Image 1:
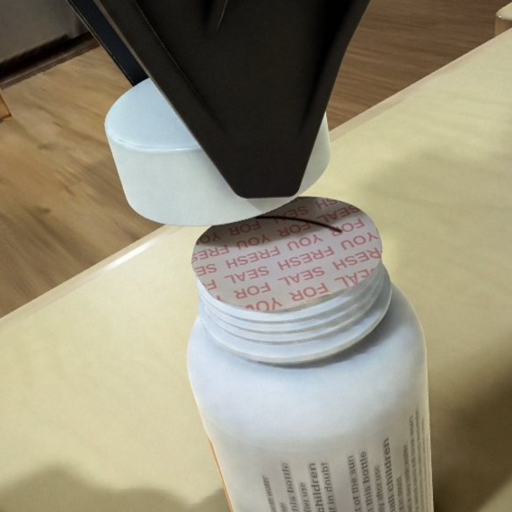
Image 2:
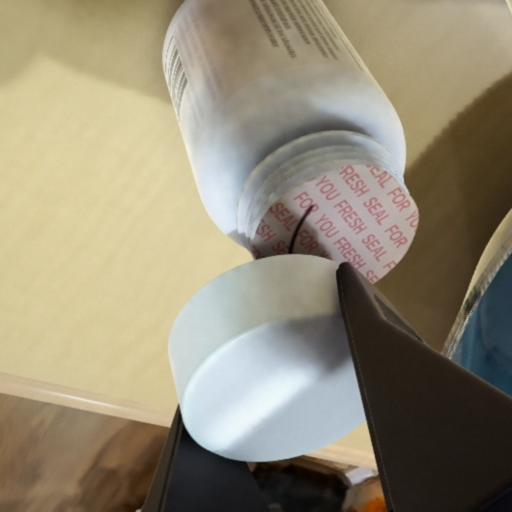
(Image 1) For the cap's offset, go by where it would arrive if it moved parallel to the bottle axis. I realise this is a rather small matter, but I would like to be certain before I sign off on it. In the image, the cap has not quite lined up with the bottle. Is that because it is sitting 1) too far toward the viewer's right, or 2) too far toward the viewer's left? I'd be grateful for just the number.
2

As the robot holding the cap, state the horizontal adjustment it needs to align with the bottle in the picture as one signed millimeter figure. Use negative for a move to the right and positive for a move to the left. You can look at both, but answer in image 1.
-8 mm

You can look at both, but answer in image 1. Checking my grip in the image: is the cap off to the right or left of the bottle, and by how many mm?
Left, 8 mm

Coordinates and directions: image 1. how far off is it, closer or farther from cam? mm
farther, 22 mm
